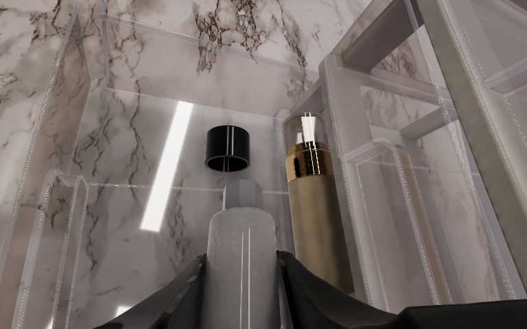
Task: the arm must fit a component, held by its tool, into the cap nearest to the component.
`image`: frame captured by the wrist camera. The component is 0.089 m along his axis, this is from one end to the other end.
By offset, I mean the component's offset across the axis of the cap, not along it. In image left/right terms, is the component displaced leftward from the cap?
No
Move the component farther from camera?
Yes
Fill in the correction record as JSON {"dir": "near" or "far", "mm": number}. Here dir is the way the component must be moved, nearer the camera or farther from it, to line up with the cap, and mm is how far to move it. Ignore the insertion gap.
{"dir": "far", "mm": 4.3}
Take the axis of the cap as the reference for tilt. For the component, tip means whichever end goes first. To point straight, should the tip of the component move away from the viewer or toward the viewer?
toward
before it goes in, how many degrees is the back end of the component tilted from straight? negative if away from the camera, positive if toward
+14.7°
